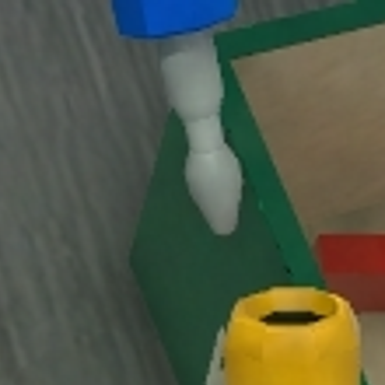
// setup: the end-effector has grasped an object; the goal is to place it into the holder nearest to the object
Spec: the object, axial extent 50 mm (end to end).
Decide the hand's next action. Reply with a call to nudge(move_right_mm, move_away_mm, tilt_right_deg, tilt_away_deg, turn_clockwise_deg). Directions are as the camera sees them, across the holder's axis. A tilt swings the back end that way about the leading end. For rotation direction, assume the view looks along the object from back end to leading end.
nudge(5.1, -3.8, 8, 1, 0)
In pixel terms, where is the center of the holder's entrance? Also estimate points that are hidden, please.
[292, 308]
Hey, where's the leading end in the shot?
[225, 233]
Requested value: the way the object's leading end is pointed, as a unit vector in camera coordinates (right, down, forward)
[0.17, 0.85, 0.50]
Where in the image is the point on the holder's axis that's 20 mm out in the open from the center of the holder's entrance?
[279, 58]
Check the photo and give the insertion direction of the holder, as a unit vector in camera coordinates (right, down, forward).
[0.03, 0.87, 0.49]
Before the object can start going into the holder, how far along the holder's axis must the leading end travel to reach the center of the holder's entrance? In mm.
5.4 mm
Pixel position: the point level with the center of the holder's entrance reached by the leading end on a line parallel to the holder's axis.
[230, 295]
